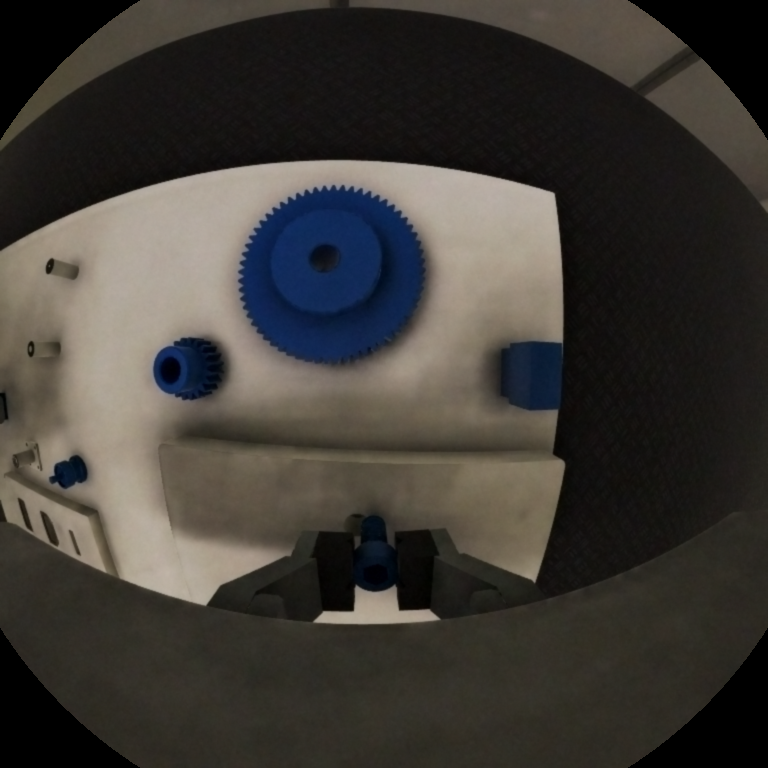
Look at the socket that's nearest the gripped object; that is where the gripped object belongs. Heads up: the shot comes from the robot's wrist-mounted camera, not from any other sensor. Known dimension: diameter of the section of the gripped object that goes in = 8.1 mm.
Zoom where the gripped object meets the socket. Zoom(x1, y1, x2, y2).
zoom(310, 490, 410, 590)
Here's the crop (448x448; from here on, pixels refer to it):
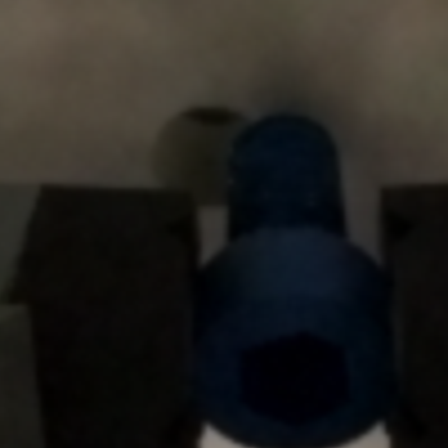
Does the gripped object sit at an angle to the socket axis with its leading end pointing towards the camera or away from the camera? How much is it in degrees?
Away, 1.0°
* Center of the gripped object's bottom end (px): x=283, y=157
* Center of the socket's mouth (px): x=210, y=159
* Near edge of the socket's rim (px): x=210, y=108
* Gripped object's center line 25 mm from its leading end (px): x=292, y=353
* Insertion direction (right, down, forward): [-0.05, -0.08, 1.00]
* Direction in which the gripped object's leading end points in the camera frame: [-0.05, -0.06, 1.00]
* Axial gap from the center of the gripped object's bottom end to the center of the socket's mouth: 0.7 mm
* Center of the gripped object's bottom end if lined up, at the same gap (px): x=210, y=163
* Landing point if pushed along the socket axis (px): x=283, y=152
